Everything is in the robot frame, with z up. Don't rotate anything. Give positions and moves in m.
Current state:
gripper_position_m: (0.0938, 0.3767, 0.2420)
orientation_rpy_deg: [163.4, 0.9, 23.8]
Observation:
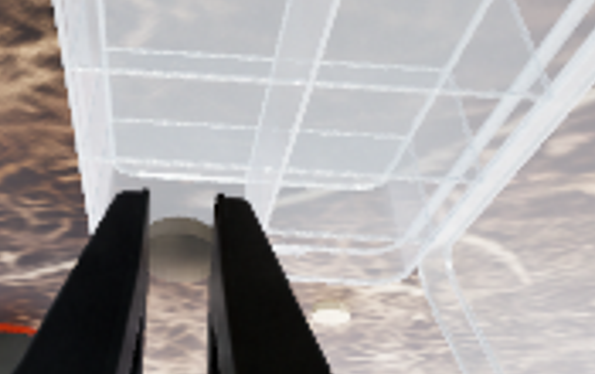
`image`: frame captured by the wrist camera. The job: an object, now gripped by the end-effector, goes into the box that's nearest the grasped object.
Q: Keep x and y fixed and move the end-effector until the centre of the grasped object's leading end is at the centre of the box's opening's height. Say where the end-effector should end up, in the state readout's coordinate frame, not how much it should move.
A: (0.0938, 0.3767, 0.2335)
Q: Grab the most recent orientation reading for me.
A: [163.4, 0.9, 23.8]
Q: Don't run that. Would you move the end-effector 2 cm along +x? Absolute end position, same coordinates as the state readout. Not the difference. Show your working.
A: Now at (0.0938, 0.3767, 0.2420)
Move by (0.0200, 0.0000, 0.0000)
x: 0.0938 + 0.0200 = 0.1138
y: 0.3767 + 0.0000 = 0.3767
z: 0.2420 + 0.0000 = 0.2420
Final answer: (0.1138, 0.3767, 0.2420)
